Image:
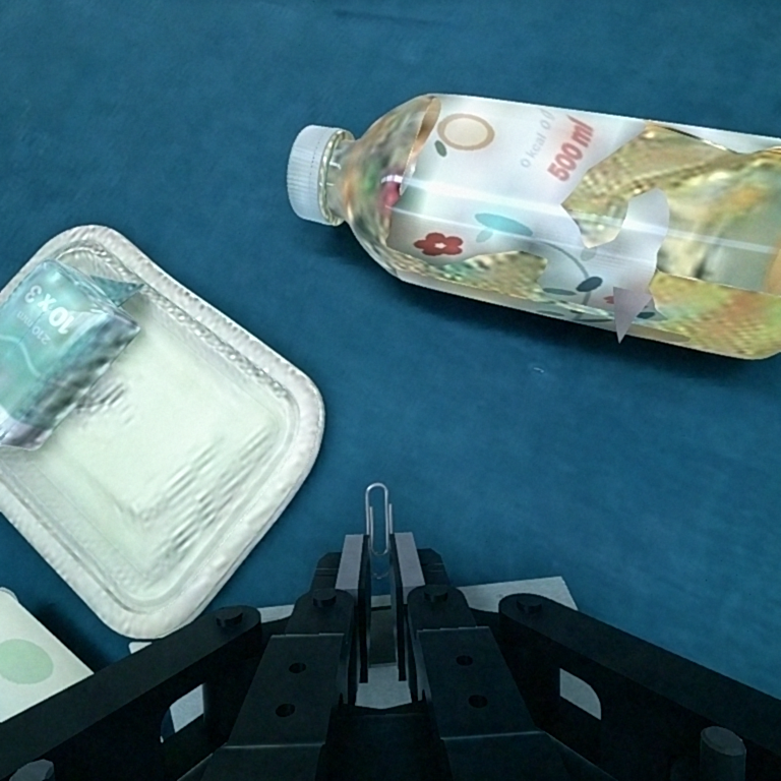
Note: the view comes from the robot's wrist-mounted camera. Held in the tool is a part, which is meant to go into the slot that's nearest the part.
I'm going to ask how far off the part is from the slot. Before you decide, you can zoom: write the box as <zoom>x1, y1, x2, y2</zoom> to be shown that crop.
<zoom>290, 430, 510, 650</zoom>
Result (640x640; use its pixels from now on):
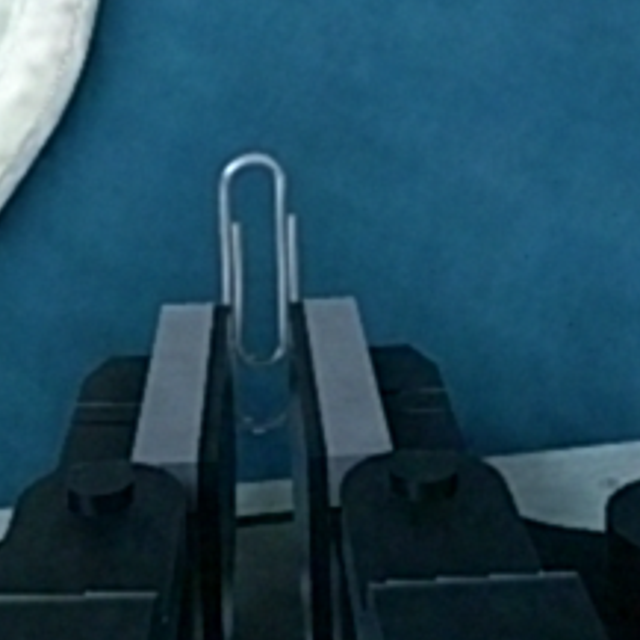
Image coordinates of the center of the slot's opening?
(257, 519)
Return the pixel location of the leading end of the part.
(265, 430)
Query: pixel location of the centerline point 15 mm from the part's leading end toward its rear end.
(260, 285)
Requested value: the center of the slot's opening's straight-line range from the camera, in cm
17.2 cm
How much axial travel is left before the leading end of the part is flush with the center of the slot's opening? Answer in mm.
11.6 mm
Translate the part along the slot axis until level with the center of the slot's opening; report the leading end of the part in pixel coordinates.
(284, 538)
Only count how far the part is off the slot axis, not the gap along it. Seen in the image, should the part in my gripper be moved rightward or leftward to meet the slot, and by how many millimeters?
Leftward, 2.4 mm
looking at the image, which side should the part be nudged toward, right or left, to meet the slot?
left
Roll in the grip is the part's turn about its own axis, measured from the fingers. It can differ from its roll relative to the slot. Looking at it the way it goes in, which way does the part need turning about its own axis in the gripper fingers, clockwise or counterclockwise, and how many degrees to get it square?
17.0° clockwise
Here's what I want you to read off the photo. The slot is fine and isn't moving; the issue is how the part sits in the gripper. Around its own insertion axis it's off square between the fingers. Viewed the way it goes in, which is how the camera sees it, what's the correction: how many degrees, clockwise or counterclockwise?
17.0 degrees clockwise
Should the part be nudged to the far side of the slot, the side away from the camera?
Yes
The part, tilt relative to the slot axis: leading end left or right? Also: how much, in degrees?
left, 7.5°
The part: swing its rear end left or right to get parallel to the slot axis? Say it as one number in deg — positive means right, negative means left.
-7.5
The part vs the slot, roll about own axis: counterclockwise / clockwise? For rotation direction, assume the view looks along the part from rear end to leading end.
counterclockwise
